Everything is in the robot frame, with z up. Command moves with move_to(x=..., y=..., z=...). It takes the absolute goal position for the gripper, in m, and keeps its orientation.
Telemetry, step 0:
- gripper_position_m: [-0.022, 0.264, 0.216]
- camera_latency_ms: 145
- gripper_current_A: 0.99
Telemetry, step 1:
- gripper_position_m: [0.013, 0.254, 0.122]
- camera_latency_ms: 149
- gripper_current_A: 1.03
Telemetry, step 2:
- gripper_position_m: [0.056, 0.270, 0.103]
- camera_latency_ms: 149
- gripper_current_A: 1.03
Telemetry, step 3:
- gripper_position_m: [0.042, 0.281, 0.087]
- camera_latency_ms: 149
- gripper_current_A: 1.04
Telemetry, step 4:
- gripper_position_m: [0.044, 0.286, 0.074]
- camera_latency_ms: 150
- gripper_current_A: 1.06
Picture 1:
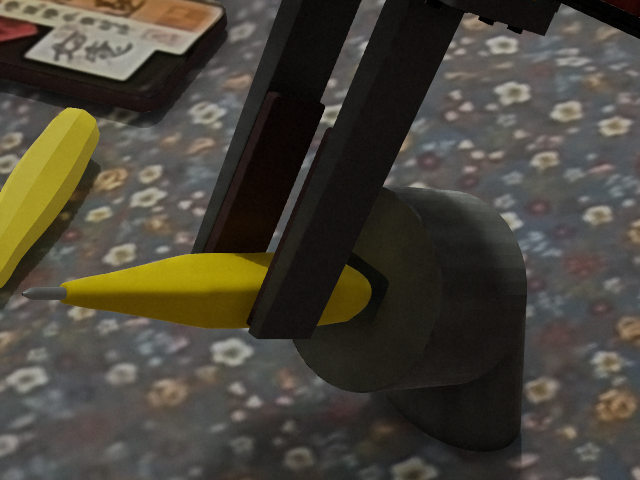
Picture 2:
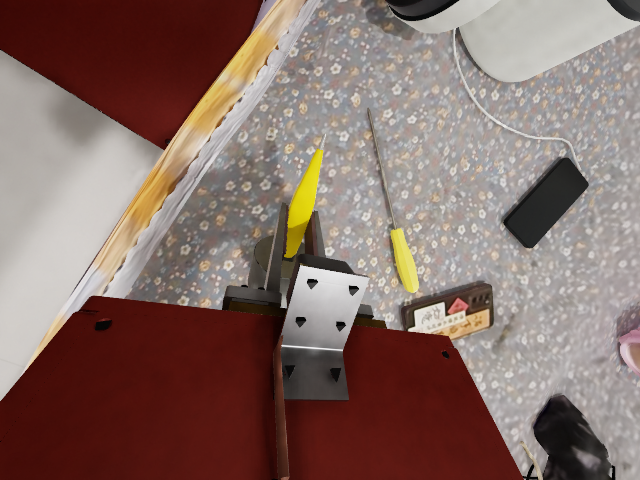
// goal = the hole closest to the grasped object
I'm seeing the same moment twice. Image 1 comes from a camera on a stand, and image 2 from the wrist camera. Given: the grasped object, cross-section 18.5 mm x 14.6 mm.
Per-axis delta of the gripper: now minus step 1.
[0.031, 0.032, -0.048]
